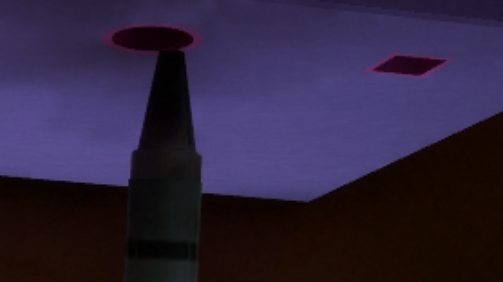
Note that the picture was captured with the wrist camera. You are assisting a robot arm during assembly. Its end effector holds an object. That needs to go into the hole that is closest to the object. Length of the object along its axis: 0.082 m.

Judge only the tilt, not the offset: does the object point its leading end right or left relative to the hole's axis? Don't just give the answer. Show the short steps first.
Leading end at x=171, y=47
20 mm back along its center line: x=163, y=226
If it were straight, that would be at x=168, y=223
The difference has a component of 4.8 px left
At about 9.21 px/mm, that's 4.8 / 9.21 = 0.5 mm
Its rear end leans asin(0.5 / 20) = 1° that way, so its leading end points right
So: right
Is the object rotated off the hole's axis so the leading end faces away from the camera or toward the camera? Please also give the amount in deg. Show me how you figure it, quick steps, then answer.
If it were straight, the object would be seen about 72° from end-on
It's seen about 77° from end-on
Its rear end leans 77 - 72 = 5° away from the camera, so its leading end points toward the camera
So: toward, 5°
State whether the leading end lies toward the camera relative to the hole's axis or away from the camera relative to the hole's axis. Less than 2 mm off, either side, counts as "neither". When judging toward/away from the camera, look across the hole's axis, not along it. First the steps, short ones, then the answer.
Leading end at x=171, y=47, hole at x=152, y=39
Gap along the axis ≈ 0.6 mm
Pushed straight in, it lands at x=172, y=42
Its miss has a component of 3.0 px away from the camera
Scale that way ≈ 2.86 px/mm
Offset = 3.0 / 2.86 = 1.0 mm
So: neither
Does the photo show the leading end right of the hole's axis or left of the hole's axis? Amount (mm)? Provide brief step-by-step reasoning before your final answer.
Leading end at x=171, y=47, hole at x=152, y=39
Gap along the axis ≈ 0.6 mm
Pushed straight in, it lands at x=172, y=42
Its miss has a component of 19.6 px right
Scale that way ≈ 9.13 px/mm
Offset = 19.6 / 9.13 = 2.1 mm
So: right, 2.1 mm
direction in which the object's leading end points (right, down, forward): [0.06, -1.00, 0.04]
